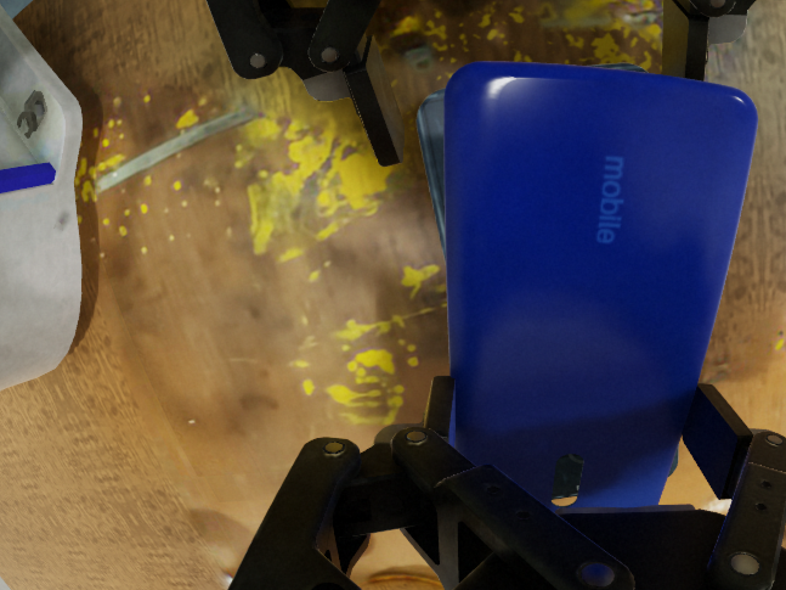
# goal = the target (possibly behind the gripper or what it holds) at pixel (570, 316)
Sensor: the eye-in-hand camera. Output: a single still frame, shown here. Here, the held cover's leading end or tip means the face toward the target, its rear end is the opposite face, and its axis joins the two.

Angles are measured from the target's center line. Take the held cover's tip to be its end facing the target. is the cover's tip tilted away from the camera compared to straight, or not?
no
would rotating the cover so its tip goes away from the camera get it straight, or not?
yes
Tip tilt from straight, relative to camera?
8° toward the camera.
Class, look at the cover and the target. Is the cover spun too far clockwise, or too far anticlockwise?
clockwise
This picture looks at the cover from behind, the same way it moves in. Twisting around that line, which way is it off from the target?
Clockwise.
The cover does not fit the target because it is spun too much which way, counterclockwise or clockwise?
clockwise
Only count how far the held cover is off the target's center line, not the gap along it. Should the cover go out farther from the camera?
No
